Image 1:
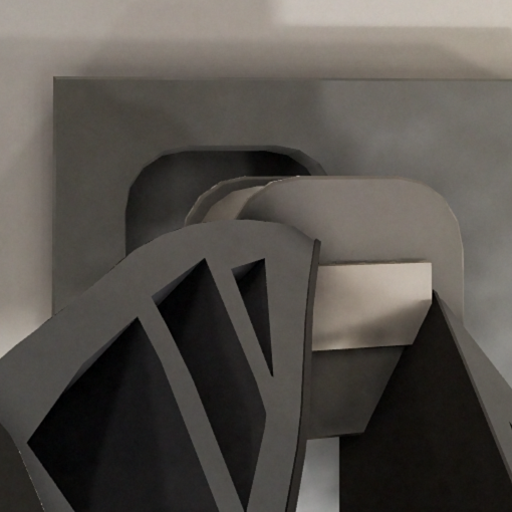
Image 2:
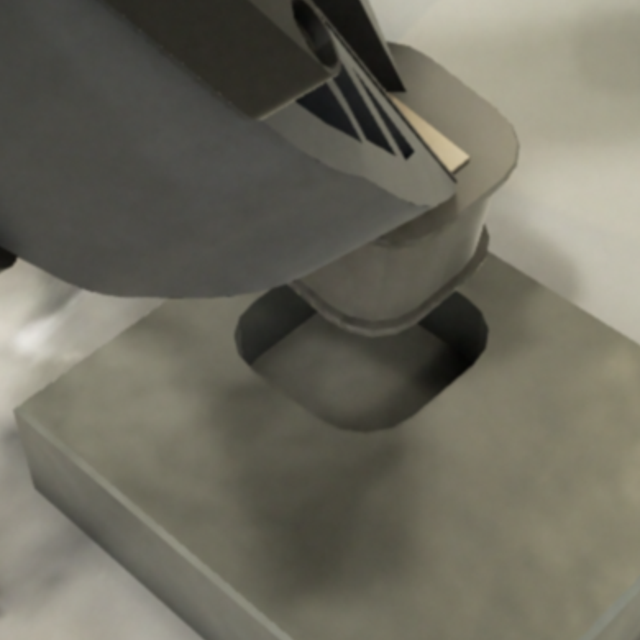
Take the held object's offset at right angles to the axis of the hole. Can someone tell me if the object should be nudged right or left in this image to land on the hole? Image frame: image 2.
It should be nudged left.
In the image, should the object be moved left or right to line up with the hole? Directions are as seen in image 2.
Left
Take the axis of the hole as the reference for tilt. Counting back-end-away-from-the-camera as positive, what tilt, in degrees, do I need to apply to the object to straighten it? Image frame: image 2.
9 degrees
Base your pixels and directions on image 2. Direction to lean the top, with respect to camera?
Away from the camera.
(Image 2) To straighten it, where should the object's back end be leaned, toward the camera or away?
It should be leaned away from the camera.
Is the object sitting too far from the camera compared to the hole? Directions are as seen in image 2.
No
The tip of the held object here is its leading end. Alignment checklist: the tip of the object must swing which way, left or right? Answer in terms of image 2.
right
